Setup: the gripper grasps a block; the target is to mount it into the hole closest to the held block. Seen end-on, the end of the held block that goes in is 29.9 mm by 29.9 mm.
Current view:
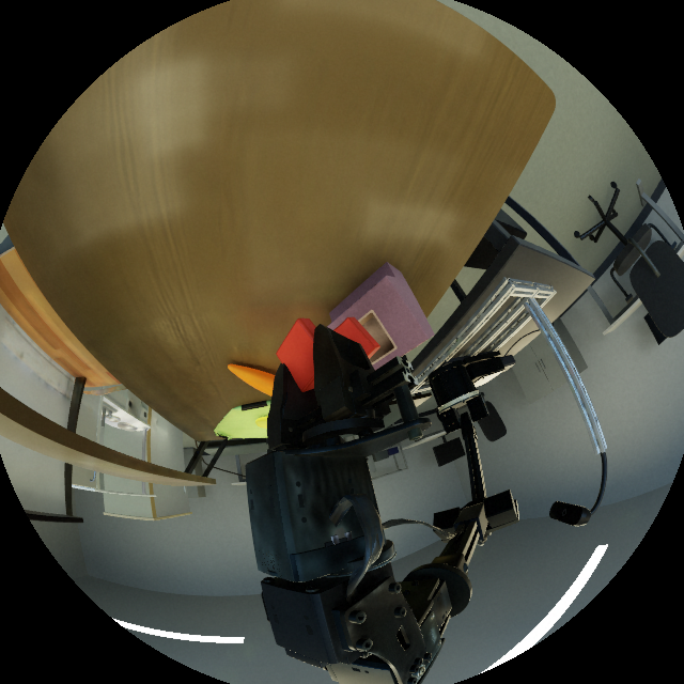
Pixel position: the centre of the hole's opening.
(368, 340)
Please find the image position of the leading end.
(355, 345)
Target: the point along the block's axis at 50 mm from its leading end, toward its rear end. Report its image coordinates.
(309, 355)
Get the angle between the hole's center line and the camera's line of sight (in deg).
29 degrees
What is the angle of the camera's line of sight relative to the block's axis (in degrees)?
33 degrees
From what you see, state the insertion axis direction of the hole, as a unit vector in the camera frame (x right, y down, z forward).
[0.55, -0.16, 0.82]
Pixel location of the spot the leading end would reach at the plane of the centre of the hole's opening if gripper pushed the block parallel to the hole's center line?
(371, 339)
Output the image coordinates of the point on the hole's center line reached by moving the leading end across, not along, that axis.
(351, 346)
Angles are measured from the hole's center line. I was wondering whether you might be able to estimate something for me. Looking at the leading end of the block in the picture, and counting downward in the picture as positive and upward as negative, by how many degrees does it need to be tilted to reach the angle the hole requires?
-3°
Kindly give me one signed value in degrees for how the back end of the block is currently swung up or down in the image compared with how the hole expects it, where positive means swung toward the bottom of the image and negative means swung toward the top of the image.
-3°
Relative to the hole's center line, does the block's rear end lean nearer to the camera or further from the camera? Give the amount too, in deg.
0 degrees
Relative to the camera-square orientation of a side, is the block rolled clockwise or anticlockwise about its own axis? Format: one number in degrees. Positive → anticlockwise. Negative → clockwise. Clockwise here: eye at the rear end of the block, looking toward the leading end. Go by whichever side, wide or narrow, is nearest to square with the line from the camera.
+33
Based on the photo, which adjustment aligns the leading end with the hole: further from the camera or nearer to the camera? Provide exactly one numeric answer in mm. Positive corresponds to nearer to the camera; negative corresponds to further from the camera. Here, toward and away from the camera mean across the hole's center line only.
-3.7
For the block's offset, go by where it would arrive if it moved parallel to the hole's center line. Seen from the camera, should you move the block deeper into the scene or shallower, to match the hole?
Deeper
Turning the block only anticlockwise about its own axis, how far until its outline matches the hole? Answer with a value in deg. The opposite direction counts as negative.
-12
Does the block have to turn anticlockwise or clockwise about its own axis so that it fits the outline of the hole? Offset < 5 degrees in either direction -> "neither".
Clockwise
